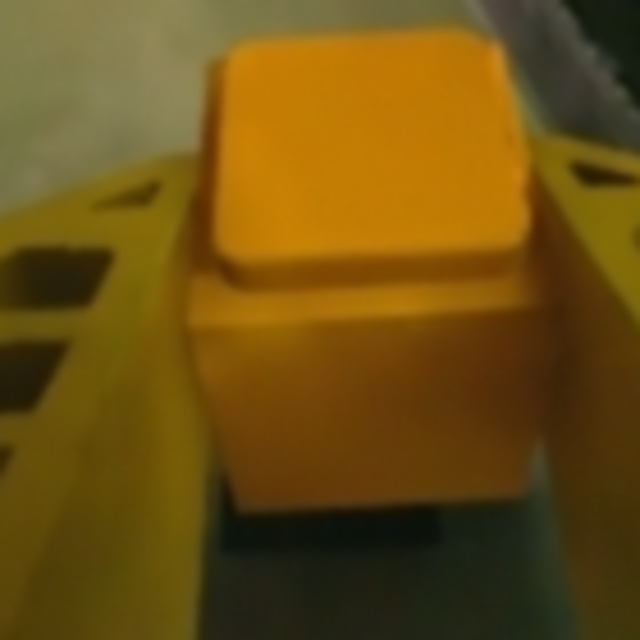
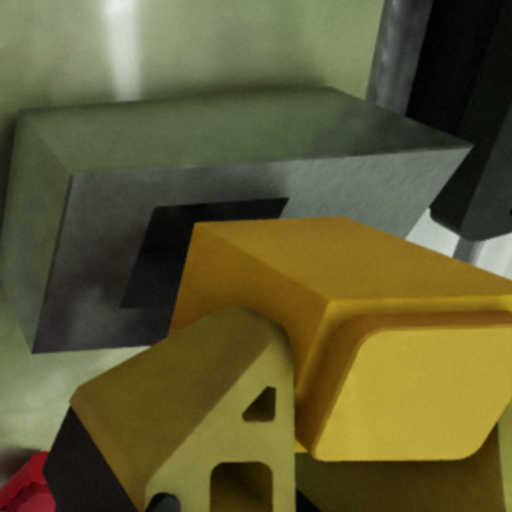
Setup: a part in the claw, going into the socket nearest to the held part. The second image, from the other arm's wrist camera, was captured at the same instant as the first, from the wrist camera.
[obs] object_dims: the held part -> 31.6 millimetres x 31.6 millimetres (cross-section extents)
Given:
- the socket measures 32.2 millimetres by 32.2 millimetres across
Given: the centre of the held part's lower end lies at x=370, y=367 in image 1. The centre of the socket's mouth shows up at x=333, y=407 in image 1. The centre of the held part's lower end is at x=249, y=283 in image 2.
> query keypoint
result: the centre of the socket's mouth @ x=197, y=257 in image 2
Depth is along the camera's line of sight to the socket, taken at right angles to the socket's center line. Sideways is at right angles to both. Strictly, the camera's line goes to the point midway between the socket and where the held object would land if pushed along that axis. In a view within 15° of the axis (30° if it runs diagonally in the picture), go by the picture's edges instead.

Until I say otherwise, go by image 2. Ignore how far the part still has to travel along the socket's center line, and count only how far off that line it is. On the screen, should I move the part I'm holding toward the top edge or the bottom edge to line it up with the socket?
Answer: bottom
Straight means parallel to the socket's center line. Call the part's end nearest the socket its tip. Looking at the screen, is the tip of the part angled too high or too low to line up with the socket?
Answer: Too low
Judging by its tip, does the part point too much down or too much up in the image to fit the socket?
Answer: down
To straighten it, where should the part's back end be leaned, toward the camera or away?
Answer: It should be leaned away from the camera.
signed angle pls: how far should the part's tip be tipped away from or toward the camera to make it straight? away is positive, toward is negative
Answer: -11.7°
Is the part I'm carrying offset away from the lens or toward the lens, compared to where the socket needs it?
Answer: It's offset away from the lens.
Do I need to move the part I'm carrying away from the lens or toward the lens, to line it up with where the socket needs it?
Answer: I need to move it toward the lens.
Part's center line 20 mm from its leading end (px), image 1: x=367, y=274
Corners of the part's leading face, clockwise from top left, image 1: x=245, y=262, x=478, y=249, x=526, y=498, x=236, y=513
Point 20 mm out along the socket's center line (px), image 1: x=339, y=365
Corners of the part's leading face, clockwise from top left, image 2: x=194, y=222, x=344, y=215, x=298, y=338, x=165, y=342
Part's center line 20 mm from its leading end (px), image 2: x=312, y=326
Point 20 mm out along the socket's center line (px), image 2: x=246, y=307
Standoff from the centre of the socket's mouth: 13.3 mm
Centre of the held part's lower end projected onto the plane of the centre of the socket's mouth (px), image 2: x=216, y=251
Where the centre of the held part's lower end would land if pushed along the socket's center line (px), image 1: x=363, y=395
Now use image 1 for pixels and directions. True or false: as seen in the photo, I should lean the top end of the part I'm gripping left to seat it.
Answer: False
